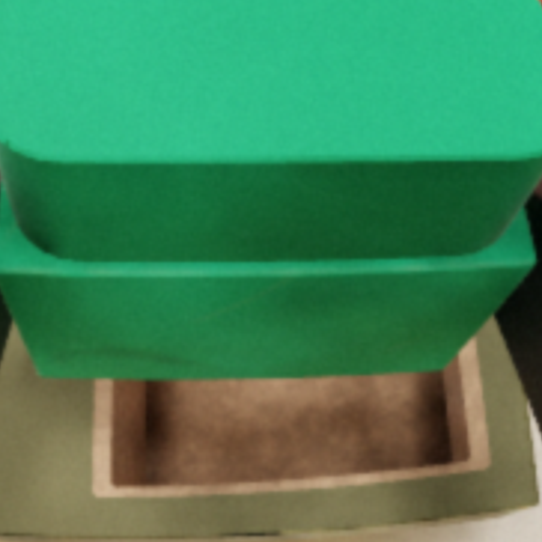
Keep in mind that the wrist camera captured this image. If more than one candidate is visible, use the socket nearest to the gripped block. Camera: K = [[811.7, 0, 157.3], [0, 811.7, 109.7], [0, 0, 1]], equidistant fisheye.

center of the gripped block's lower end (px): [242, 285]
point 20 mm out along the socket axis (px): [273, 363]
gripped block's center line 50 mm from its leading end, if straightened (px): [177, 128]
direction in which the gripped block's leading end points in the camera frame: [0.01, 0.60, 0.80]

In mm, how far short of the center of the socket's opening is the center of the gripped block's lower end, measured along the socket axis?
Can't tell exactly when looking along the axis: probably 26 to 42 mm. A look from the side would help.
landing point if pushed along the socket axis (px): [264, 340]

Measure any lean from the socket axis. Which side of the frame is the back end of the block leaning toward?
Right

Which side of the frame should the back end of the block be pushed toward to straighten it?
Left
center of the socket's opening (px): [283, 387]
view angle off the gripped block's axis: 25°
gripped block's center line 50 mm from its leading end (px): [278, 91]
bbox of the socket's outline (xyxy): [110, 279, 470, 487]
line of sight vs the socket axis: 13°

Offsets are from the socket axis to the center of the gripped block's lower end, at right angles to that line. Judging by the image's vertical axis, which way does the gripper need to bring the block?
Down

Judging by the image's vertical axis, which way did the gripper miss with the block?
Up

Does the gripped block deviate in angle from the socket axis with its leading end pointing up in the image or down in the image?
down
